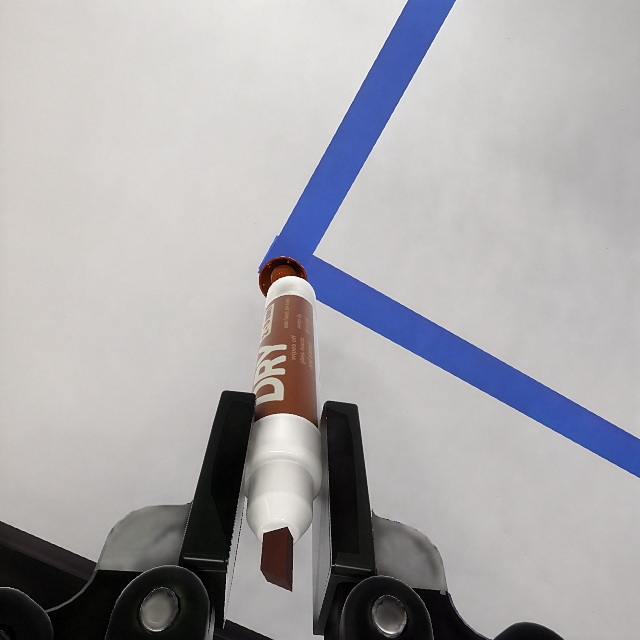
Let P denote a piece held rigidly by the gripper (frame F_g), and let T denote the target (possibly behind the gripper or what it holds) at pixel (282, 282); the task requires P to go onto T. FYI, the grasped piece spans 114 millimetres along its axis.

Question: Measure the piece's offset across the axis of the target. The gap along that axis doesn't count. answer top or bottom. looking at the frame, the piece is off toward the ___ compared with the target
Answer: bottom
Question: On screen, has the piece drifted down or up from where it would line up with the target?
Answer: Down
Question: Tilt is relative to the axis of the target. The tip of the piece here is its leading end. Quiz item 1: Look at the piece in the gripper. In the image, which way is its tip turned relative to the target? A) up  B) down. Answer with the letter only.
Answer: A
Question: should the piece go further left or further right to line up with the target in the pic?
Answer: further left
